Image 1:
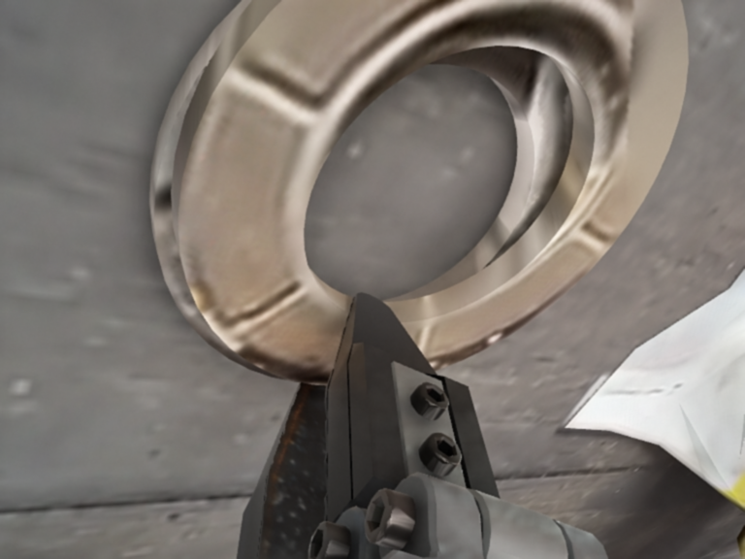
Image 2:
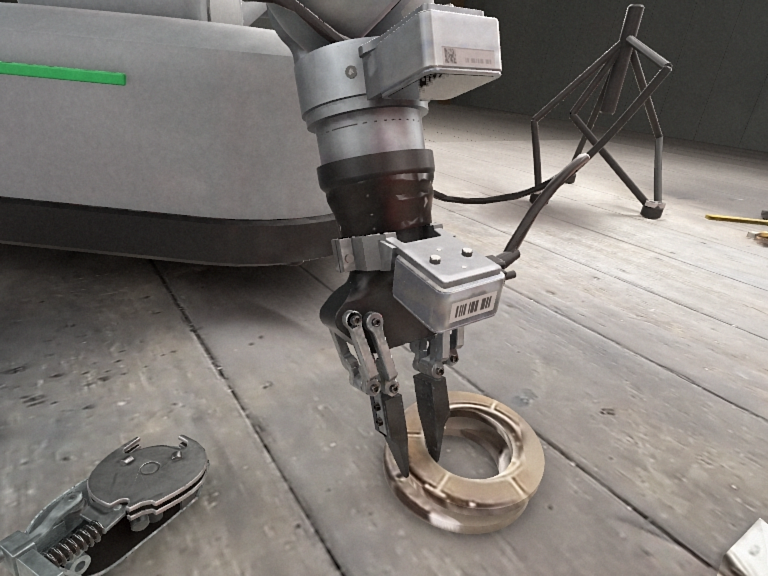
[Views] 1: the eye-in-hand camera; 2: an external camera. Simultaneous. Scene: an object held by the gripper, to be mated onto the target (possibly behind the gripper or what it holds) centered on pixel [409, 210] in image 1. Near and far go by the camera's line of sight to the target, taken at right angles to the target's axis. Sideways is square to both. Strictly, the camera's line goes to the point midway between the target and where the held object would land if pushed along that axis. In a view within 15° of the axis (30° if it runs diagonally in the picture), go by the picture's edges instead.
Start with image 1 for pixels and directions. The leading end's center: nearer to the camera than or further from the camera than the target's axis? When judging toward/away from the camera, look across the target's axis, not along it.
nearer
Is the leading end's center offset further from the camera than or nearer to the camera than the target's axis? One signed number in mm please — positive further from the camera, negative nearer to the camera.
-4.0
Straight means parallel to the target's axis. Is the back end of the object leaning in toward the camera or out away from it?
away
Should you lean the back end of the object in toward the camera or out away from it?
toward
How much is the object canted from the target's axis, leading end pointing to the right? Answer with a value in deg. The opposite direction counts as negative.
+2
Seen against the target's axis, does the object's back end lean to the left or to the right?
left
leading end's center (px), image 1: x=440, y=187
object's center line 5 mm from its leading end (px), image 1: x=452, y=201
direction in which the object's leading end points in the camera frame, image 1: [-0.38, -0.64, 0.66]
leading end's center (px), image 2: x=466, y=448
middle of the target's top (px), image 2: x=456, y=459
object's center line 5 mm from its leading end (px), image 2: x=467, y=443
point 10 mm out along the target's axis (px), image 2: x=459, y=448
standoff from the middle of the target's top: 5.5 mm
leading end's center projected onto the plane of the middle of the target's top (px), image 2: x=465, y=454
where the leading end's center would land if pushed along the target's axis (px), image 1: x=428, y=174
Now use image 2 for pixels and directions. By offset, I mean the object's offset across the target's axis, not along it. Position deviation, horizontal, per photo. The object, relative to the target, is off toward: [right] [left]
Right
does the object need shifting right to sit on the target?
no
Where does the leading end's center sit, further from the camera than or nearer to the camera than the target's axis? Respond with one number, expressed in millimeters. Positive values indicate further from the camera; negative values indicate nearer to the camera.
+7.1
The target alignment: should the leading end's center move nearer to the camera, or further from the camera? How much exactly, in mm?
7.1 mm nearer
